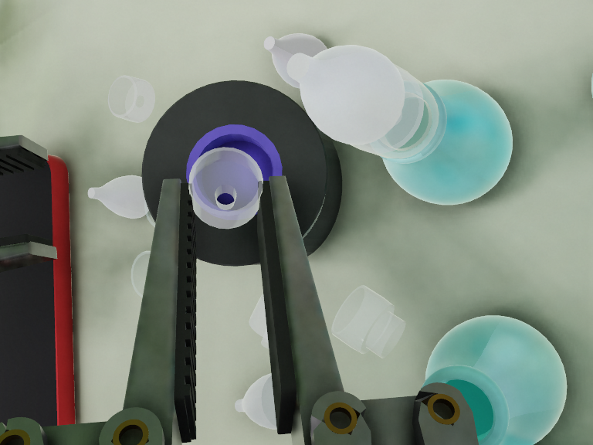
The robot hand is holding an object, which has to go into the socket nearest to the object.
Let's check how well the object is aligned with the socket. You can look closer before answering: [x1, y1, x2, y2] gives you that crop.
[120, 90, 360, 330]
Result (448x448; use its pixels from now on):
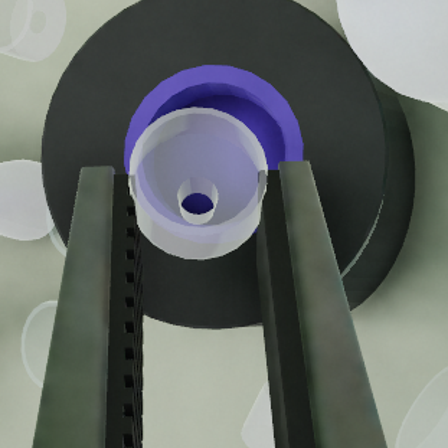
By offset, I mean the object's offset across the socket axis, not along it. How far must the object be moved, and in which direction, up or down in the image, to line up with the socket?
10.8 mm up
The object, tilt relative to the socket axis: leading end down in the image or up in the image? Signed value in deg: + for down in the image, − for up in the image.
13
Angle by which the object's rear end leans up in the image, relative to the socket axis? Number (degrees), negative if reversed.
13
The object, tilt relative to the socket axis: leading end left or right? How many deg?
Left, 9°
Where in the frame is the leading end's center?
(197, 208)
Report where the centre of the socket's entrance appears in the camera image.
(213, 153)
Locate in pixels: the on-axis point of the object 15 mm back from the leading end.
(198, 174)
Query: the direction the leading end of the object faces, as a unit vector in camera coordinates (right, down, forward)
[-0.13, 0.29, 0.95]
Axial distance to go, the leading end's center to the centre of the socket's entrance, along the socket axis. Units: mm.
Can't tell exactly from nearly end-on: roughly 6 to 25 mm. A look from the side would help.
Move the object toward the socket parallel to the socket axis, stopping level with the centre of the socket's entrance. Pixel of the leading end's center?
(211, 217)
